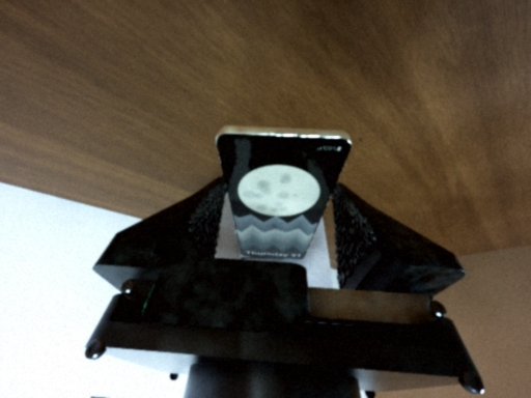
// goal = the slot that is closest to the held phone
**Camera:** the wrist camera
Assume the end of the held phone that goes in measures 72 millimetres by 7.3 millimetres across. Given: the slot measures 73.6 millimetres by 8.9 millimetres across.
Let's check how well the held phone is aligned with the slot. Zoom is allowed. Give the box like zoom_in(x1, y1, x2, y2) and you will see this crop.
zoom_in(180, 110, 400, 330)
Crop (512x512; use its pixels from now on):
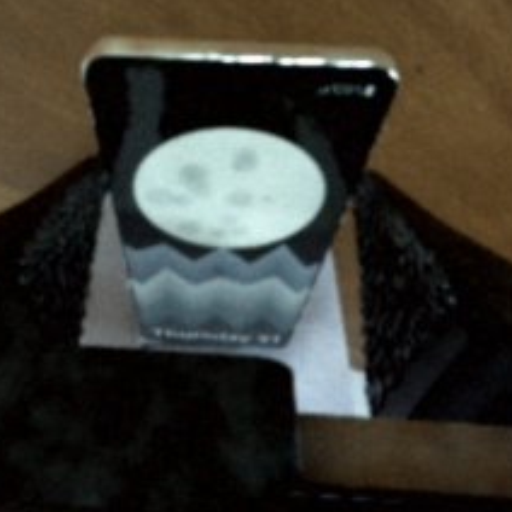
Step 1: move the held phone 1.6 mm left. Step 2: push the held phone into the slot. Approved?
Not yet. Swing the held phone's tail end 6° towards the camera, pivoting on its leading end. Twist it 3° counterclockwise, as seen from its tail end. Then make that move, and push it straight in.
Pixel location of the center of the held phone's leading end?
[213, 338]
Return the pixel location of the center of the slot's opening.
[210, 338]
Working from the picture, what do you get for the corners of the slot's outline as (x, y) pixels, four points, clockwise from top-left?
[136, 329], [284, 329], [286, 347], [135, 347]
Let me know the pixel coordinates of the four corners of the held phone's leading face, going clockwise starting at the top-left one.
[148, 327], [279, 335], [280, 349], [147, 341]
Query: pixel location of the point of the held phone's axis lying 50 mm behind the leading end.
[218, 291]
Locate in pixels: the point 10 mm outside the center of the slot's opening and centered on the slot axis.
[211, 332]
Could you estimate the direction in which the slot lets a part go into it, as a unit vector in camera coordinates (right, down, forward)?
[0.00, 0.51, 0.86]
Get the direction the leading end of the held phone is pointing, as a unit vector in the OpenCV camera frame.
[-0.01, 0.60, 0.80]
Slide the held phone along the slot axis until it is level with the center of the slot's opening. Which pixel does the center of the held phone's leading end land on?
[213, 338]
